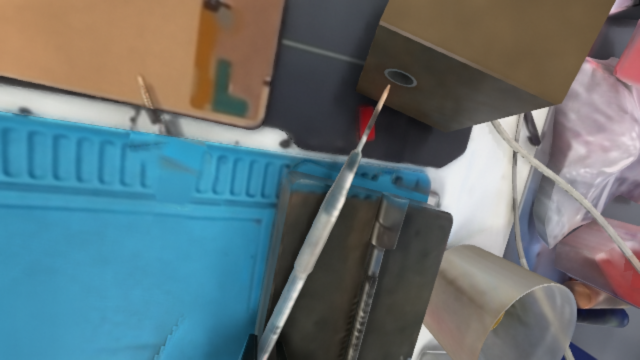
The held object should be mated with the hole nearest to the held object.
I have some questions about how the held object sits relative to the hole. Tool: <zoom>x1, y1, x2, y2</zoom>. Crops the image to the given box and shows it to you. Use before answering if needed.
<zoom>320, 20, 450, 150</zoom>
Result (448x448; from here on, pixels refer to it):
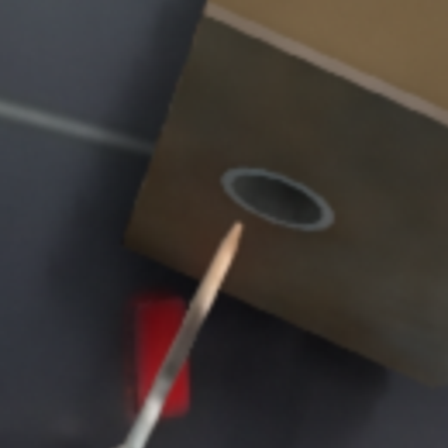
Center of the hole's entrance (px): (276, 200)
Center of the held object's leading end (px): (239, 222)
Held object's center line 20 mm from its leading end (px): (148, 415)
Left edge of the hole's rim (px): (231, 181)
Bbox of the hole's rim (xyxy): [232, 174, 322, 224]
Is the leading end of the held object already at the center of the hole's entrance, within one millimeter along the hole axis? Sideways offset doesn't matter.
No
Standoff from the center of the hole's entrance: 5 mm
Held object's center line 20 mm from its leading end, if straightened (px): (149, 414)
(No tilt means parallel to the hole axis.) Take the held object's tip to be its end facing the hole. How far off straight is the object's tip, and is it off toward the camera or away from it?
4°, toward the camera
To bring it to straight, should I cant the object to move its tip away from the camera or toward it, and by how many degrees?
Tip away from the camera, 4°
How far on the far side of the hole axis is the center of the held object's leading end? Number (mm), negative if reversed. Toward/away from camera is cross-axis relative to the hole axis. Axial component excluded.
-4
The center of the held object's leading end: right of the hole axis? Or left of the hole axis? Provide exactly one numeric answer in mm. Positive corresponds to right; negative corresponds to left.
-2
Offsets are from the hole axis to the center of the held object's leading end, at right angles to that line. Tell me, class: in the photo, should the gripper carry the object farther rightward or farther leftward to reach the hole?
It should carry it farther rightward.
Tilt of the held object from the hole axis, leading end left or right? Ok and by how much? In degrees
0°
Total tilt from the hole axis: 4°
